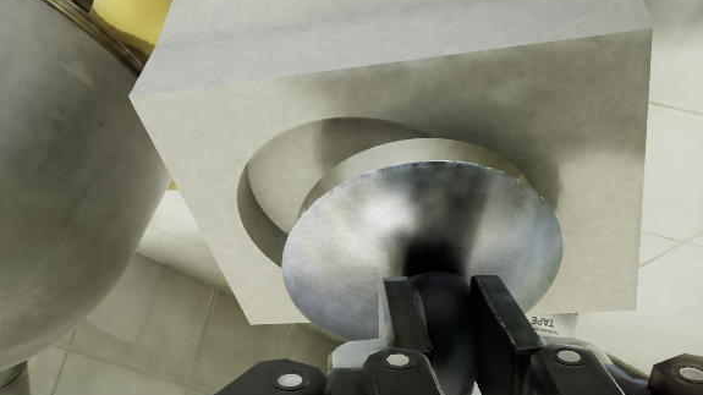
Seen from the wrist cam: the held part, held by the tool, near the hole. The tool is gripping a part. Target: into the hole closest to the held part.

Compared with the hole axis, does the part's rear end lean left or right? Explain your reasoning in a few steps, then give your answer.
Leading end at (416, 233)
30 mm back along its center line: (429, 320)
If it were straight, that would be at (410, 322)
The difference has a component of 18.5 px right
At about 4.05 px/mm, that's 18.5 / 4.05 = 4.6 mm
Its rear end leans asin(4.6 / 30) = 9° that way, so its leading end points left
So: right

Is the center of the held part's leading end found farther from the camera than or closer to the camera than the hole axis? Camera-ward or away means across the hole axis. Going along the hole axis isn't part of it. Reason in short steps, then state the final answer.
Leading end at (416, 233), hole at (362, 217)
Gap along the axis ≈ 16.4 mm
Pushed straight in, it lands at (419, 192)
Its miss has a component of 30.8 px closer to the camera
Scale that way ≈ 2.31 px/mm
Offset = 30.8 / 2.31 = 13.3 mm
So: closer

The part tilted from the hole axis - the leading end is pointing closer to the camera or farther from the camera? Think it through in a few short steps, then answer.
If it were straight, the part would be seen about 48° from end-on
It's seen about 46° from end-on
Its rear end leans 48 - 46 = 2° closer to the camera, so its leading end points farther from the camera
So: farther

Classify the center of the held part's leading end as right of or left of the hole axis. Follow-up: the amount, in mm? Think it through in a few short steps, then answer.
Leading end at (416, 233), hole at (362, 217)
Gap along the axis ≈ 16.4 mm
Pushed straight in, it lands at (419, 192)
Its miss has a component of 53.5 px right
Scale that way ≈ 3.33 px/mm
Offset = 53.5 / 3.33 = 16.1 mm
So: 16.1 mm right
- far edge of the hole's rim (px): (357, 295)
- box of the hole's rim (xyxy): [237, 117, 493, 296]
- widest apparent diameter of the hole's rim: 258 px
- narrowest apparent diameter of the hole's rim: 177 px
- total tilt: 9°
